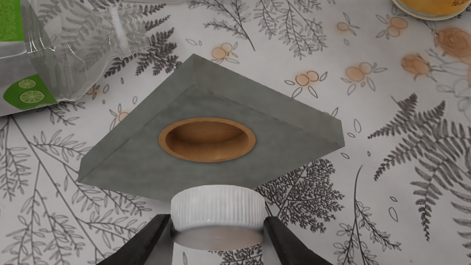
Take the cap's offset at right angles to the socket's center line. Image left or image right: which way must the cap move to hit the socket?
Image left
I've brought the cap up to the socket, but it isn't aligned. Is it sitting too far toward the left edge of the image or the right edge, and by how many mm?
The right edge, 4 mm
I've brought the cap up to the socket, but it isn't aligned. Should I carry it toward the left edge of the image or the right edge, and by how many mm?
The left edge, 4 mm
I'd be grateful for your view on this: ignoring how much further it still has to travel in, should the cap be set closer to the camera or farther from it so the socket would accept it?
farther
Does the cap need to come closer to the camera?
No.
